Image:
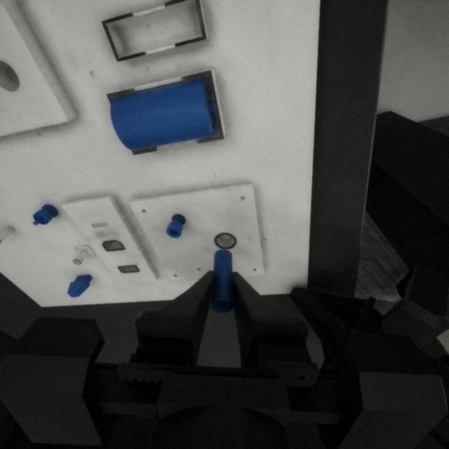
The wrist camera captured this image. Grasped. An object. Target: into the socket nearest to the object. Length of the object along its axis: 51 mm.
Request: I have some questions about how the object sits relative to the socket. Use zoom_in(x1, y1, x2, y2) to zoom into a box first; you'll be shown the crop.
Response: zoom_in(170, 230, 290, 350)
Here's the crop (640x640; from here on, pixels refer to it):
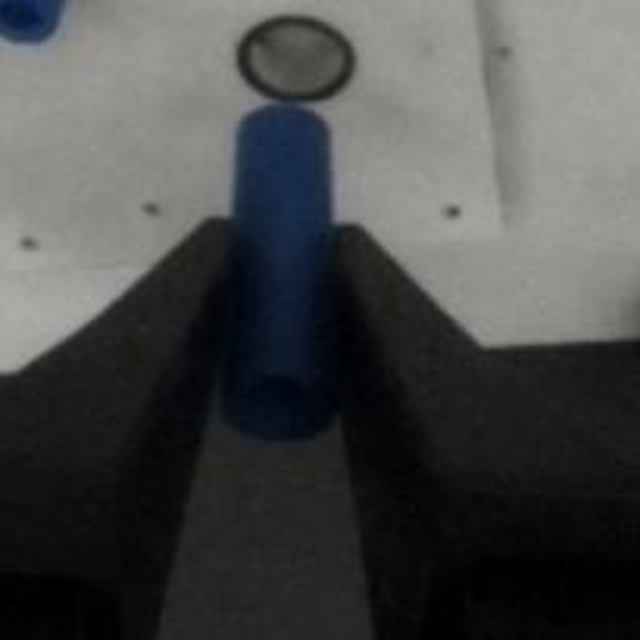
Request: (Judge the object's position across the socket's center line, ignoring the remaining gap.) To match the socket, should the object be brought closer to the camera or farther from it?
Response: Farther
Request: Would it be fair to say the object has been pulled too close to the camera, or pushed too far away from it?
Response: pulled
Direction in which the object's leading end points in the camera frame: [0.02, -0.63, 0.78]
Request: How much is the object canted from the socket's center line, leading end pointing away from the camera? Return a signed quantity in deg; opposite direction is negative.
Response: -1
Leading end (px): (283, 135)
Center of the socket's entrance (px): (295, 60)
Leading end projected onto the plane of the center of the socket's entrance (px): (292, 47)
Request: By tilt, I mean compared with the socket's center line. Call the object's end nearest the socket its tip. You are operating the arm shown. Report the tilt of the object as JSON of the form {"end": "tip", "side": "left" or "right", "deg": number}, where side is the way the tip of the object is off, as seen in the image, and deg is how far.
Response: {"end": "tip", "side": "left", "deg": 3}
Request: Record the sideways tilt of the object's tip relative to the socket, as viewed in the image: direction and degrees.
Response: Left, 3°
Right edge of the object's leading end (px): (331, 138)
